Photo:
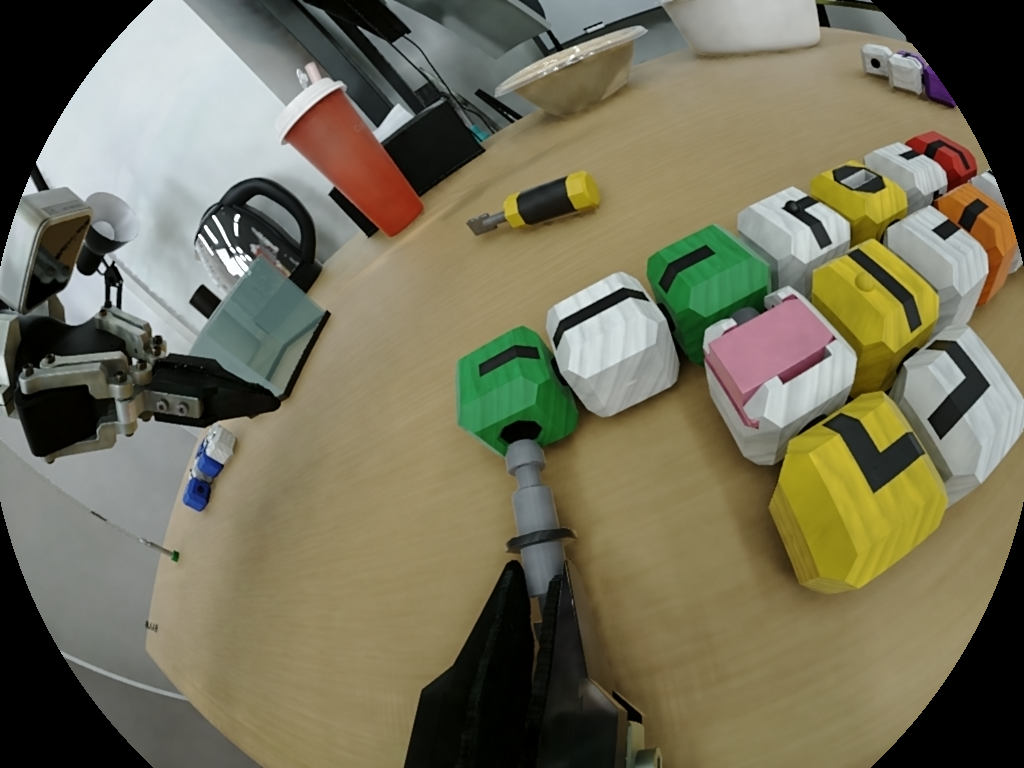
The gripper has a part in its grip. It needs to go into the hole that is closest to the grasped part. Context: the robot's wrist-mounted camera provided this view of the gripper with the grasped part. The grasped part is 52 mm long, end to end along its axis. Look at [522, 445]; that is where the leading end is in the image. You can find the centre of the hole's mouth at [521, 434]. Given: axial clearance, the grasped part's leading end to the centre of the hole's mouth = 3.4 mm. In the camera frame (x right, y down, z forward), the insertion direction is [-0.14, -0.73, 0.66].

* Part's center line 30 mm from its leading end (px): [543, 557]
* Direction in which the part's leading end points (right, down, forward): [-0.15, -0.81, 0.57]
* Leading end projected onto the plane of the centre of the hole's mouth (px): [520, 434]
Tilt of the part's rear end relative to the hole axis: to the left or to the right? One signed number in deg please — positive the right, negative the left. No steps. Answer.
0
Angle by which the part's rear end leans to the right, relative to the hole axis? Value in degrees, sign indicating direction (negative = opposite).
0
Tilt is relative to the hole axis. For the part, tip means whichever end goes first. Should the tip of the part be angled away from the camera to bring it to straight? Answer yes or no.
yes
